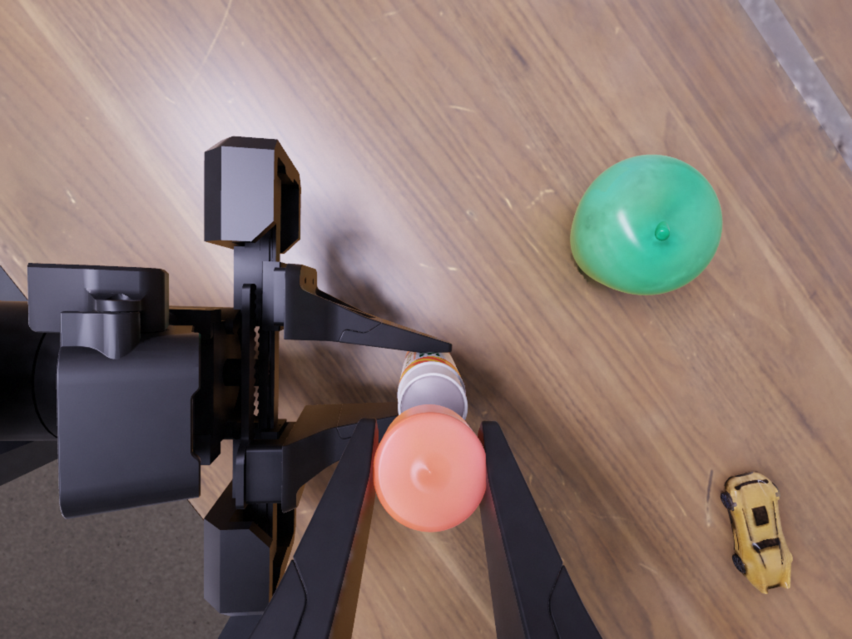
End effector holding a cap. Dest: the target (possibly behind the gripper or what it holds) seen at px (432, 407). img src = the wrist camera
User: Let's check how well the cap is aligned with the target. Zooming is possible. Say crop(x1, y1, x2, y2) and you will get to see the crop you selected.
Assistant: crop(330, 310, 540, 520)
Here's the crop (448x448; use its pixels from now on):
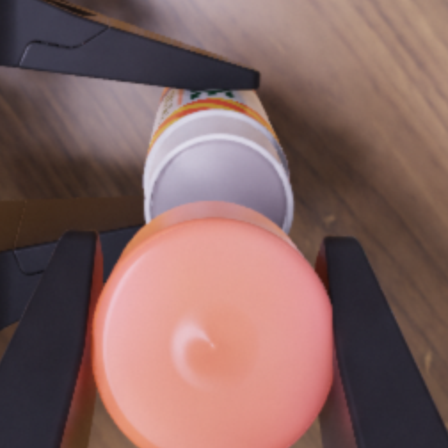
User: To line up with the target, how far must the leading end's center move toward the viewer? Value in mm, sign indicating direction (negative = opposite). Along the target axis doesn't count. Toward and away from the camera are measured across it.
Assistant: 5
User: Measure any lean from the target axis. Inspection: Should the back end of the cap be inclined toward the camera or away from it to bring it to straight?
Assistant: The back end should be inclined 11° away from the camera.
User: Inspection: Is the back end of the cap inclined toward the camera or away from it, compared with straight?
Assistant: The back end is inclined 11° toward the camera.
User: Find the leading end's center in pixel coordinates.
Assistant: [210, 304]
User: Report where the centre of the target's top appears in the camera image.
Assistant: [219, 208]
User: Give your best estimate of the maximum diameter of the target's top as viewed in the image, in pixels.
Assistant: 150 px
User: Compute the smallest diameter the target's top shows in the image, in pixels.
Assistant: 145 px
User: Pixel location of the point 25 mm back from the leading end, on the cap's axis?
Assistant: [214, 346]
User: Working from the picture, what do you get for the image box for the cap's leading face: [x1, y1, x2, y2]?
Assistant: [108, 200, 313, 411]
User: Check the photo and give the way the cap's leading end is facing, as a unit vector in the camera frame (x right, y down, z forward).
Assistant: [-0.01, 0.12, 0.99]
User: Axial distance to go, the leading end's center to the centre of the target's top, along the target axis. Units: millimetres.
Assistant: 29 mm
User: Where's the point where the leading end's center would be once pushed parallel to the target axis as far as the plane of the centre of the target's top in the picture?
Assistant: [206, 238]
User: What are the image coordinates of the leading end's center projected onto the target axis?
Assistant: [226, 267]
